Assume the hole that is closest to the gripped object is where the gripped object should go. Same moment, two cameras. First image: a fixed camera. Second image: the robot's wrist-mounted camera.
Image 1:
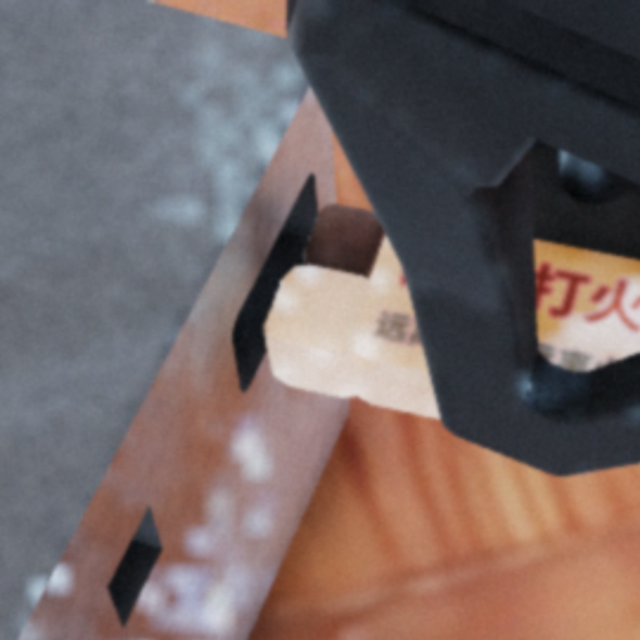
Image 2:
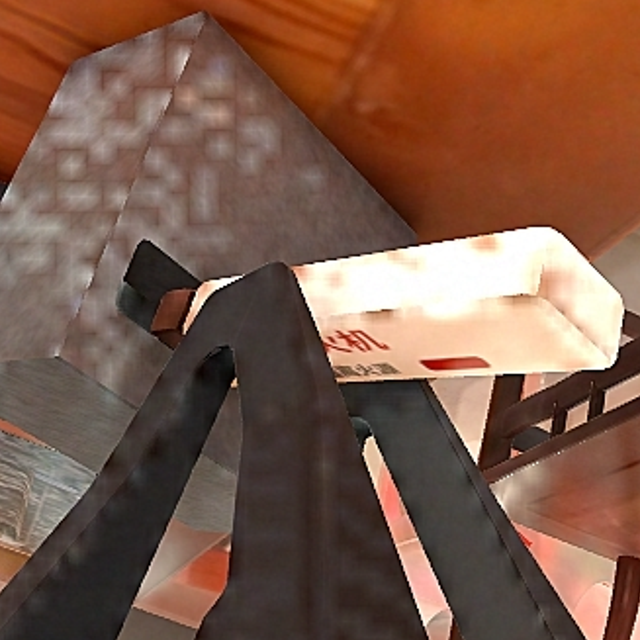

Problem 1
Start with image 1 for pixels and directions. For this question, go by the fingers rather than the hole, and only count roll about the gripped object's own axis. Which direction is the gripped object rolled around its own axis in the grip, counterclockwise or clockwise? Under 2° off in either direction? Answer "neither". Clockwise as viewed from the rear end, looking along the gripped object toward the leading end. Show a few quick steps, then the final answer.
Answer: Across its leading end, its midline runs from [261, 359] to [315, 221]
Square in the fingers, that would run from [261, 358] to [315, 222]
So it's rolled about 1° counterclockwise
So: neither

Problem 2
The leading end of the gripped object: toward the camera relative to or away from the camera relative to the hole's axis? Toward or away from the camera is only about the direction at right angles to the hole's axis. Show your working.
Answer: Image 1: leading end at [289, 288], hole at [278, 283]
Image 2: leading end at [192, 339], hole at [175, 306]
Let g be the gap along the axis, d the offset away from image 1's camera, and s the offset downward in image 1
s ≈ 0.2 mm
In image 1 it looks 1.3 mm out along the axis: 0.96 g + 0.28 d = 1.3
In image 2 it looks 5.7 mm across the axis (down is positive): -1.0 d + 0.04 s = 5.7
Solving: g = 3.0 mm, d = -5.7 mm
So: Toward

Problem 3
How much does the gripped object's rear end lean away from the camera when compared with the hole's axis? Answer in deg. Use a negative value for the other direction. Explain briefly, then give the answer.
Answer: If it were straight, the gripped object would be seen about 74° from end-on
It's seen about 75° from end-on
Its rear end leans 75 - 74 = 1° away from the camera, so its leading end points toward the camera
So: 1

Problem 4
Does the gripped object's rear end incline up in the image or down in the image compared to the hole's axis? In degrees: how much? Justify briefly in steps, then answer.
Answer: Leading end at [289, 288]
30 mm back along its center line: [561, 345]
If it were straight, that would be at [555, 367]
The difference has a component of 22.8 px up in the image
At about 9.61 px/mm, that's 22.8 / 9.61 = 2.4 mm
Its rear end leans asin(2.4 / 30) = 5° that way, so its leading end points down in the image
So: Up, 5°
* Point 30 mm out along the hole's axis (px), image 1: [535, 359]
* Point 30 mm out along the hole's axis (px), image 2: [312, 289]
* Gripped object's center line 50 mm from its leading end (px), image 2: [433, 313]
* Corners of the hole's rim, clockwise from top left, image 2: [141, 234], [231, 306], [207, 375], [111, 306]
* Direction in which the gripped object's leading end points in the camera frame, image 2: [-0.70, 0.13, 0.70]
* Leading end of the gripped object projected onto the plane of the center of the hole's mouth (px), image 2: [179, 340]
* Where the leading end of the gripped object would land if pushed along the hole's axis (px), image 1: [263, 280]
